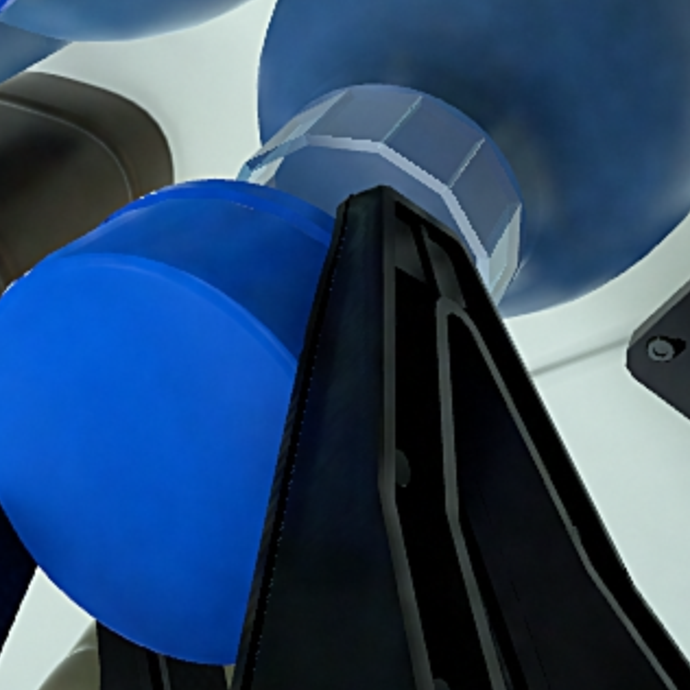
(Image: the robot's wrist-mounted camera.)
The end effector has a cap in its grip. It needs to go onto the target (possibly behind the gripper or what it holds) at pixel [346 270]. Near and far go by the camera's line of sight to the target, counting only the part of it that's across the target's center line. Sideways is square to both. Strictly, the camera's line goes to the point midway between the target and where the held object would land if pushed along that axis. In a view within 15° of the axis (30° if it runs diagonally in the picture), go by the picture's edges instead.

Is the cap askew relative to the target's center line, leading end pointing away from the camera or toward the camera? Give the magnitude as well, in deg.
6° away
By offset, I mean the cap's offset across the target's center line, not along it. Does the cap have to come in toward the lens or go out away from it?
out
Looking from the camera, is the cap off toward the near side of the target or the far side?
Near side
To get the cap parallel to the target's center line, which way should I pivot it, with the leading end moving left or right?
left
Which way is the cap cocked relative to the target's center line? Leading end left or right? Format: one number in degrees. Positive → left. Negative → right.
-7
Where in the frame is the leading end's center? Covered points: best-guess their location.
(244, 384)
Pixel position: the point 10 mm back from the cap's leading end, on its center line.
(194, 427)
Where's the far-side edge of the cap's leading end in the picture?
(150, 502)
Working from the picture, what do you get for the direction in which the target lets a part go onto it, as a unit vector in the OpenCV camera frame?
[0.44, -0.48, 0.76]
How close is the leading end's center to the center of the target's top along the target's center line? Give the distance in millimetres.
29.7 mm
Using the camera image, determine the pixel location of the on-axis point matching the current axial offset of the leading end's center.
(243, 404)
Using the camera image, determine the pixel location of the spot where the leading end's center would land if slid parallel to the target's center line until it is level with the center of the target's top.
(348, 251)
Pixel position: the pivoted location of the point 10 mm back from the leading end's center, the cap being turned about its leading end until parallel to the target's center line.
(199, 441)
